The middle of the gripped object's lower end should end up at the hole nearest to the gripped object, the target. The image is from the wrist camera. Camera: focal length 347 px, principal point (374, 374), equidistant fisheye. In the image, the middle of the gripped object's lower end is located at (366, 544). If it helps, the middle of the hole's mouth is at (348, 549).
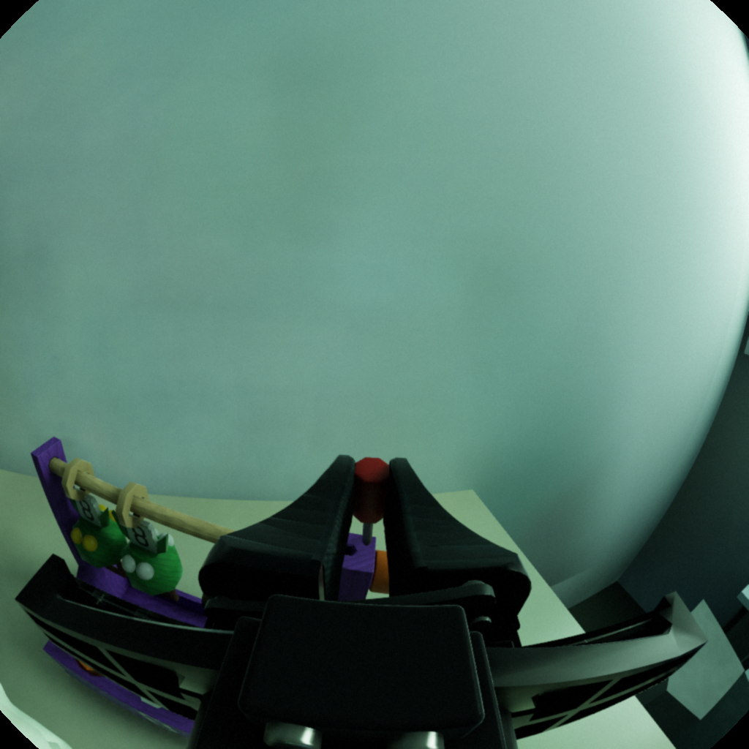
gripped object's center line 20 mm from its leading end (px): (368, 517)
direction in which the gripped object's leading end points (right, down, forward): [-0.05, 0.87, 0.49]
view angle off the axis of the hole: 41 degrees
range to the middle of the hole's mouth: 15.8 cm
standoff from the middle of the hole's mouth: 3.5 mm
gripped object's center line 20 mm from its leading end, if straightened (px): (374, 512)
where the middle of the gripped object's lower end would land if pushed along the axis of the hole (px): (365, 549)
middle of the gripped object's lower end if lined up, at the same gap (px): (349, 544)
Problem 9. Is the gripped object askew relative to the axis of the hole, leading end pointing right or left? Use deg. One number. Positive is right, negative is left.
6
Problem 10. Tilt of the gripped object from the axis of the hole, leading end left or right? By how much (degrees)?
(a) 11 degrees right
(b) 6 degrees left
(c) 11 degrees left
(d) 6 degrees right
d
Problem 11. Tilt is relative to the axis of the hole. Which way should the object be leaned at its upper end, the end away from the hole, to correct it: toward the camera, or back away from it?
Back away from it
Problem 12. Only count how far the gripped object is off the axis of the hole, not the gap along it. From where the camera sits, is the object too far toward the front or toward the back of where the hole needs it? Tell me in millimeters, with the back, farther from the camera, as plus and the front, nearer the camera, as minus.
+2.5 mm
